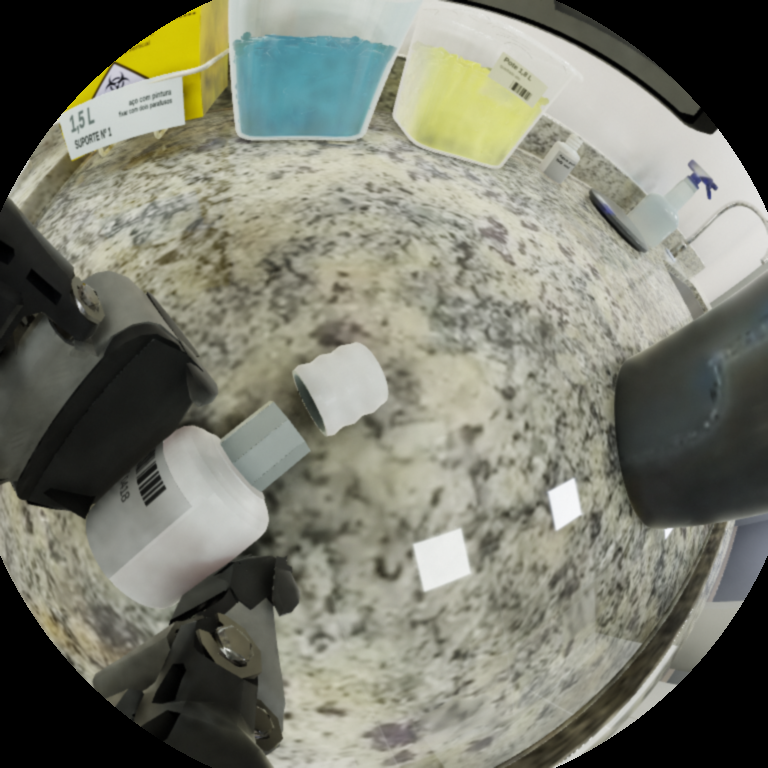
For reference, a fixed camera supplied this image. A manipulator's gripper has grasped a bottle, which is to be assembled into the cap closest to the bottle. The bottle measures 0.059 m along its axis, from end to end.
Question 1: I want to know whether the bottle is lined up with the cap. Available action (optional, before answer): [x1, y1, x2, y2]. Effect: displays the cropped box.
[120, 300, 400, 580]
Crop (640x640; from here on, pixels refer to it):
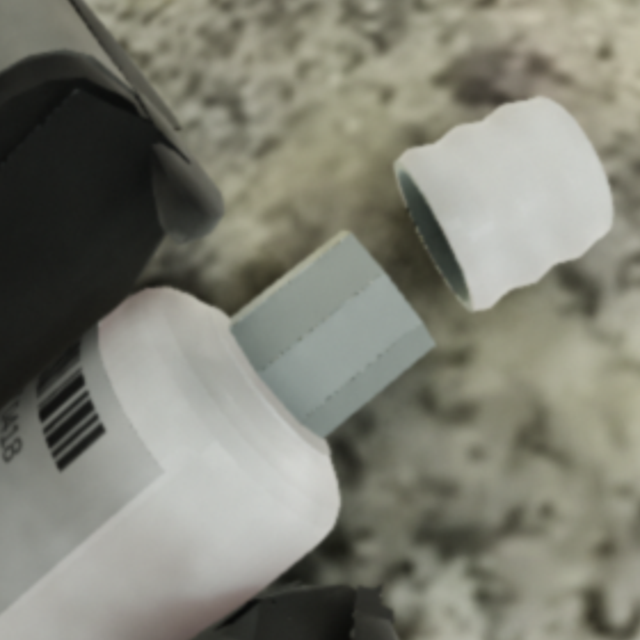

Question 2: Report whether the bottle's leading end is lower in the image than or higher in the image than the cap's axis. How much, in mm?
lower, 2.6 mm

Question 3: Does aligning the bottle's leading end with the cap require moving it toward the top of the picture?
yes

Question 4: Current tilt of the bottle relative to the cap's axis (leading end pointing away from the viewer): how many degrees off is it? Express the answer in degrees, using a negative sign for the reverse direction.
+2

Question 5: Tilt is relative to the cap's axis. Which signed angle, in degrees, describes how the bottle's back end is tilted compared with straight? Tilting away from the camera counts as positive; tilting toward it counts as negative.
-2°

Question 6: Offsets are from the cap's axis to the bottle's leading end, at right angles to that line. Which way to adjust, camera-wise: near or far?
Far.

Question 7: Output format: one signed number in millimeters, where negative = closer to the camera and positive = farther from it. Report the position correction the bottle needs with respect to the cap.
4.3

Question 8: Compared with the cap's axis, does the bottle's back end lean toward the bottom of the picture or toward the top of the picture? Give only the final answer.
down

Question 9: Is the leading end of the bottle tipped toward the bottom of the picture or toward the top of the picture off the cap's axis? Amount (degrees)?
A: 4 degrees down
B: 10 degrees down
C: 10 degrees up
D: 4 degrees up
C
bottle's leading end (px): (388, 286)
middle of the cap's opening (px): (432, 237)
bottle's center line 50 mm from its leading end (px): (69, 552)
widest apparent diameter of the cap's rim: 151 px
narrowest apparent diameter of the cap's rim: 22 px
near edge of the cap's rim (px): (443, 230)
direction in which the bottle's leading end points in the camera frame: [0.70, -0.58, 0.41]
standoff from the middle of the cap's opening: 7.6 mm
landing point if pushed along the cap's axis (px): (448, 254)
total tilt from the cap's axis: 10 degrees
